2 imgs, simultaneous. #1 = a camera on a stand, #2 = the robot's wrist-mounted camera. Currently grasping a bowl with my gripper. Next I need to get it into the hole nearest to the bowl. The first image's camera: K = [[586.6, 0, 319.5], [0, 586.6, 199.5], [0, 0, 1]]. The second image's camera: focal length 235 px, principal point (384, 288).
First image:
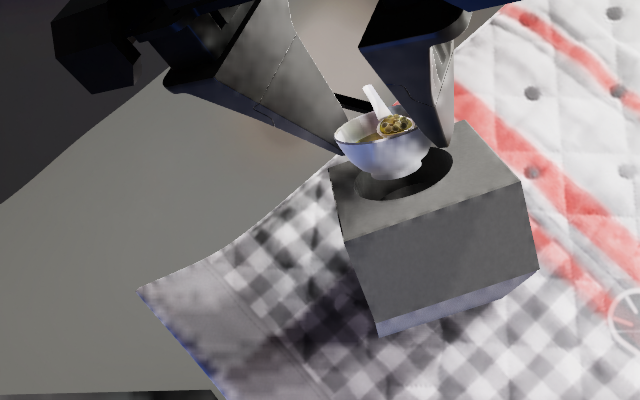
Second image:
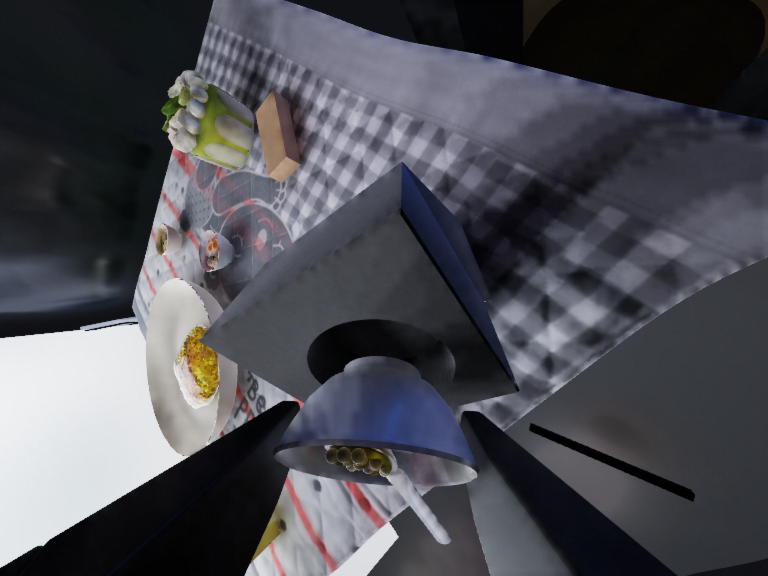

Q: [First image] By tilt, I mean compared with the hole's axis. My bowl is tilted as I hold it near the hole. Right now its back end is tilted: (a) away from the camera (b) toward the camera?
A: a
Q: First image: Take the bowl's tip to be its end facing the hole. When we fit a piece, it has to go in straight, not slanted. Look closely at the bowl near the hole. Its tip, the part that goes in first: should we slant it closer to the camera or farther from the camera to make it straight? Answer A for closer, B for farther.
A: B
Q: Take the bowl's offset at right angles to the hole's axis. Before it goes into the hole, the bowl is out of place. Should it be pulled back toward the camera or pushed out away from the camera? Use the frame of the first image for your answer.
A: Pushed out
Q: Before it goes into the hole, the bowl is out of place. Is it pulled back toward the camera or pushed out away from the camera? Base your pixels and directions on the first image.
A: Pulled back
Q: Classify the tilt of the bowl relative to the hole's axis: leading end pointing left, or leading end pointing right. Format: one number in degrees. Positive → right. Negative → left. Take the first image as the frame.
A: -3
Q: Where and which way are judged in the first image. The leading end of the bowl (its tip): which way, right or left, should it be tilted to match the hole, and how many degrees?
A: Right, 3°
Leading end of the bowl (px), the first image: (396, 168)
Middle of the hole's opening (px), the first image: (402, 172)
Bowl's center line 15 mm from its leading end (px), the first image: (387, 134)
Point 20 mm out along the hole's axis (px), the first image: (388, 128)
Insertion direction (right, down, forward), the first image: [0.33, 0.83, 0.45]
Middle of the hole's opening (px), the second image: (380, 370)
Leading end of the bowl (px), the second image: (381, 376)
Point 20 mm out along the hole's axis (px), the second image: (373, 453)
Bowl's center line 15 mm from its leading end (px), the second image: (376, 441)
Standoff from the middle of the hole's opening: 3.0 mm
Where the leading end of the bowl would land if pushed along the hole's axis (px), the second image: (382, 366)
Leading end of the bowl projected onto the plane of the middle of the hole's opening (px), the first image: (398, 175)
